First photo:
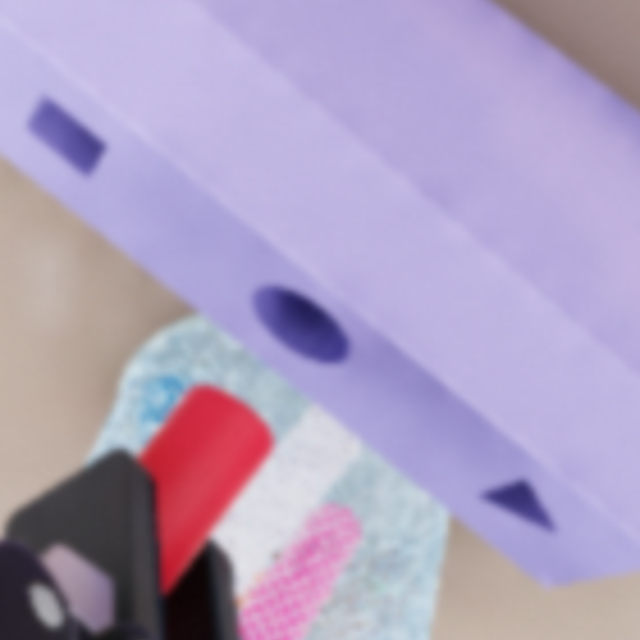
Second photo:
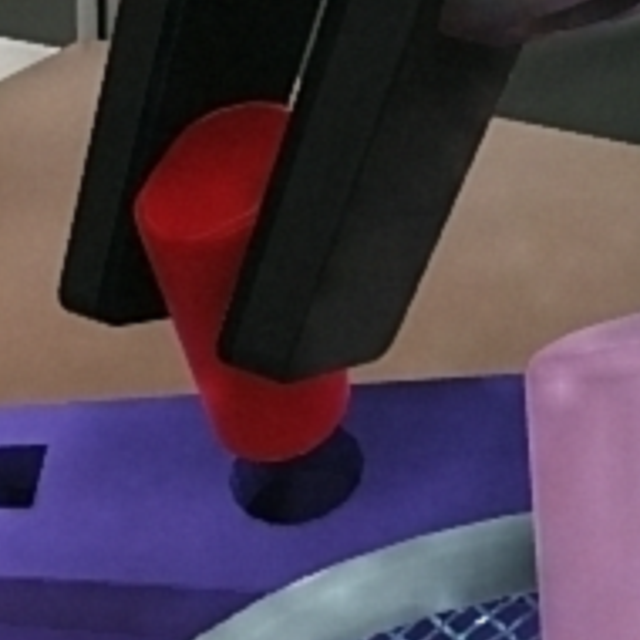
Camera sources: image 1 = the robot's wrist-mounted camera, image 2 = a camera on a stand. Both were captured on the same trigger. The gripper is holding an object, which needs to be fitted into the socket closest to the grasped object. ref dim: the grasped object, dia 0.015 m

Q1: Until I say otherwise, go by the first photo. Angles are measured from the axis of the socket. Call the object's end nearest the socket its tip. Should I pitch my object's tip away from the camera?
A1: Yes.
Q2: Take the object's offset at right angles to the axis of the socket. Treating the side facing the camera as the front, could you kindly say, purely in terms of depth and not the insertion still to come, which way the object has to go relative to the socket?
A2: Toward the front
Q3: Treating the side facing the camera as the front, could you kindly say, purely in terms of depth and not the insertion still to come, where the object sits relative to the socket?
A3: Behind it
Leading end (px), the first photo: (235, 413)
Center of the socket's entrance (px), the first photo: (300, 325)
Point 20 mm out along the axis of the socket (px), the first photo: (226, 430)
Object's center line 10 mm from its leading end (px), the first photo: (195, 467)
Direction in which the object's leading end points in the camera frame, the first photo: [0.59, -0.79, 0.19]
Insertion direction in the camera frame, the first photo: [0.56, -0.79, 0.24]
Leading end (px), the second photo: (279, 412)
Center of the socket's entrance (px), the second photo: (294, 471)
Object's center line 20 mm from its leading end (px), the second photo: (253, 310)
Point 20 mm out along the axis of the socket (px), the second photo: (279, 383)
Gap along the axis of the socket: 16.5 mm
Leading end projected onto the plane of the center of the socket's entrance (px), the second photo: (291, 482)
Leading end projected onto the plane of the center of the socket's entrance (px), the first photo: (295, 328)
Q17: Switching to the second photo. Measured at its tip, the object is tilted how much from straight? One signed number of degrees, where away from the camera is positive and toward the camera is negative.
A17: +3°
